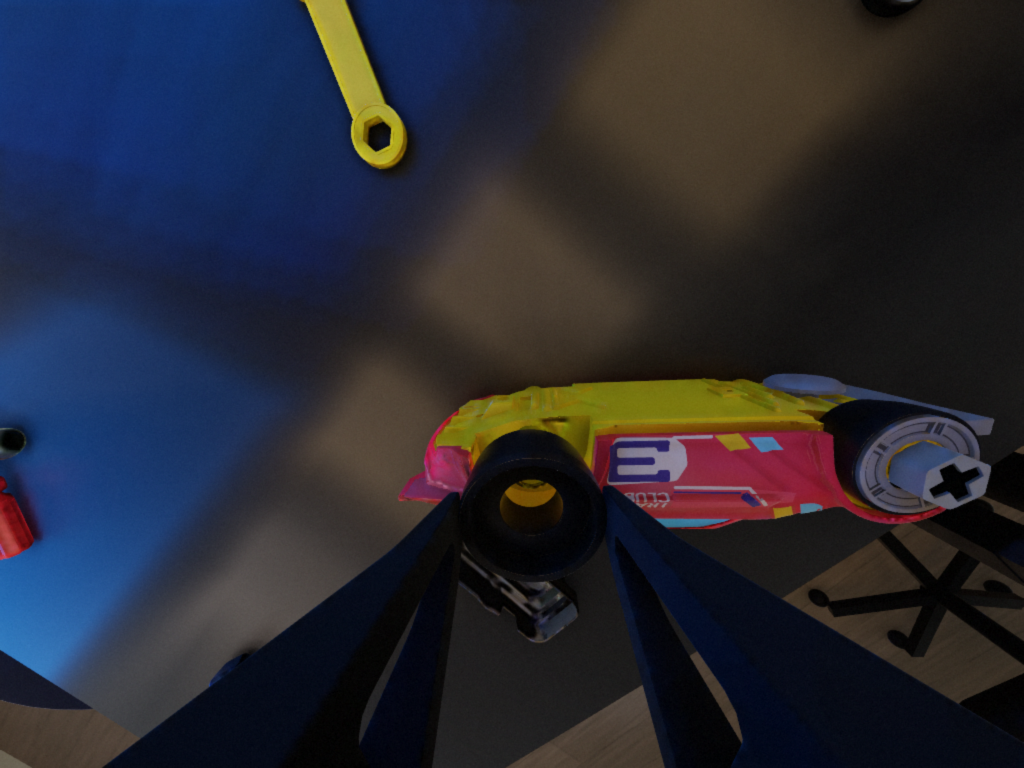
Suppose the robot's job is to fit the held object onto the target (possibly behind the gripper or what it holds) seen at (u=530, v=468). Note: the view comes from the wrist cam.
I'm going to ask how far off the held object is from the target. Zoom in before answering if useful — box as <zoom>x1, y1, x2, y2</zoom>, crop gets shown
<zoom>430, 360, 630, 560</zoom>
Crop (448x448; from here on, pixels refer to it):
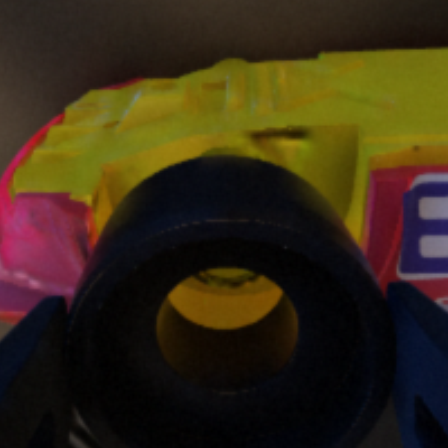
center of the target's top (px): (226, 242)
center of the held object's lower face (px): (223, 273)
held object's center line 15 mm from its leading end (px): (227, 330)
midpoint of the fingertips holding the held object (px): (226, 322)
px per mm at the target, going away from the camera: 4.9
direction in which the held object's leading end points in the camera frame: [0.02, -0.26, 0.97]
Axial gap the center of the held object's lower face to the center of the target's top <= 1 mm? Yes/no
no
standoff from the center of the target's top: 0.0107 m
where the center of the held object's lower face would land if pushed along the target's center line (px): (225, 242)
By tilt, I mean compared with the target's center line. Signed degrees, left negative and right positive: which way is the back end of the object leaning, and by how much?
+3.5°
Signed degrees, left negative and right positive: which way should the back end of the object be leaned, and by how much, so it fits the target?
-3.5°
